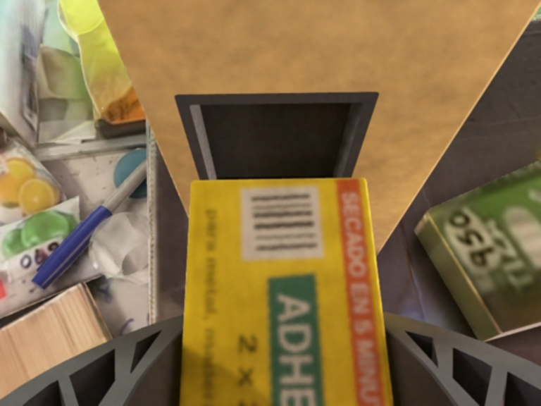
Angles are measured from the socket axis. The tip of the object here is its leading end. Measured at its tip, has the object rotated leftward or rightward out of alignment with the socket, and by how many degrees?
Leftward, 2°
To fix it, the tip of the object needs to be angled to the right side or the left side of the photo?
It needs to be angled to the right side.
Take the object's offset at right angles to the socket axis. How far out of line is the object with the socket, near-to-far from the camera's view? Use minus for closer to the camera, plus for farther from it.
+4.5 mm
